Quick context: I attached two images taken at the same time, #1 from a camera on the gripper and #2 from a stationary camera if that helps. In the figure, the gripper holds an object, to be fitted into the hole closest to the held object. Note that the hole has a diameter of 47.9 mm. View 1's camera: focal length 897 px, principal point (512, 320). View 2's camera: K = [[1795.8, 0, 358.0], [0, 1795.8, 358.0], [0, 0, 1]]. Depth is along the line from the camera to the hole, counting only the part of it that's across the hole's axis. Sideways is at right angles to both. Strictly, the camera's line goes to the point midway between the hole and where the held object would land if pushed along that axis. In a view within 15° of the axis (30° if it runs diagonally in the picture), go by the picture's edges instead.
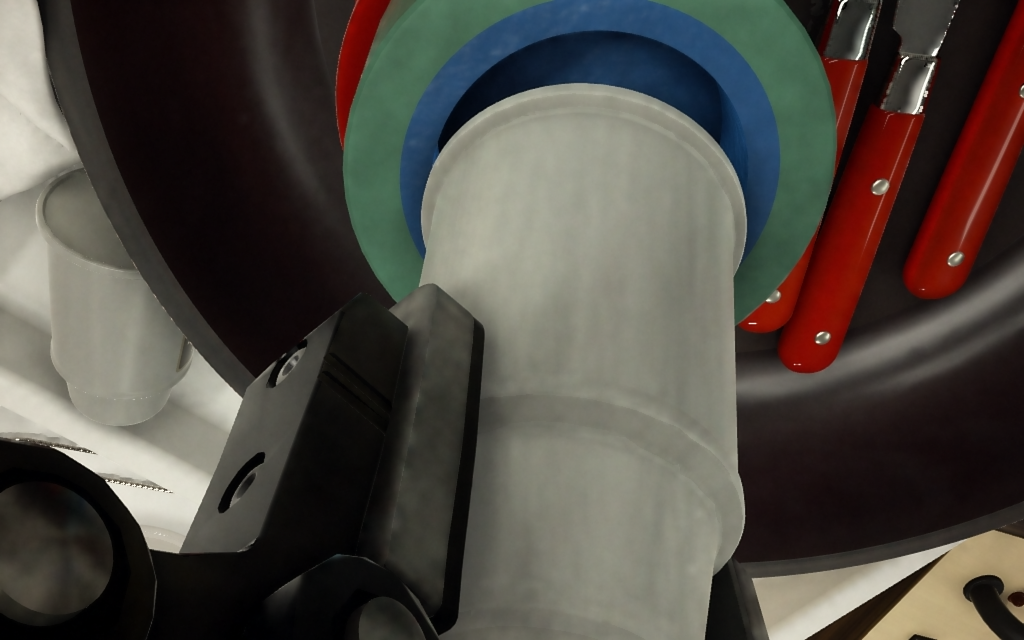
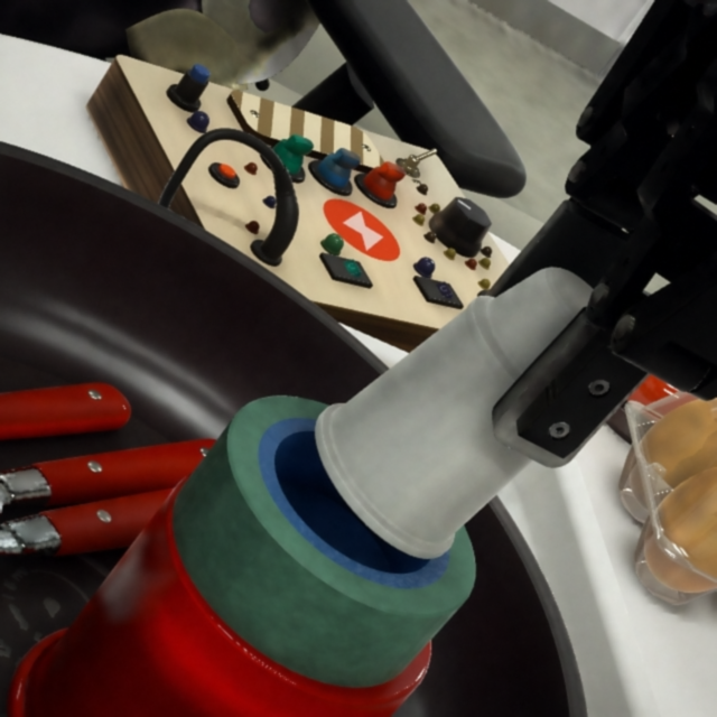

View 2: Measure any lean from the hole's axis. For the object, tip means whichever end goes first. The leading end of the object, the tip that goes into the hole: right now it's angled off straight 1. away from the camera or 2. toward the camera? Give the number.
2

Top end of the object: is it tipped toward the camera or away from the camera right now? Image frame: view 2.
away

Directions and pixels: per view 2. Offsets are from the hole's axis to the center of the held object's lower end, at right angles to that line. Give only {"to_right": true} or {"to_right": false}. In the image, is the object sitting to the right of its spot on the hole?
{"to_right": true}

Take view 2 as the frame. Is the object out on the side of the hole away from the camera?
Yes

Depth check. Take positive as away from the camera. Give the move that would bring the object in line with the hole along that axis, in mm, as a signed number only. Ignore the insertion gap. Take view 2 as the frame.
-1.7

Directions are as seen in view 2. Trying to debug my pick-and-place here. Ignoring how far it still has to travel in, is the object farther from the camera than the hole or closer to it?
Farther

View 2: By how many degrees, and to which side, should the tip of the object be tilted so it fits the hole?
9° to the right
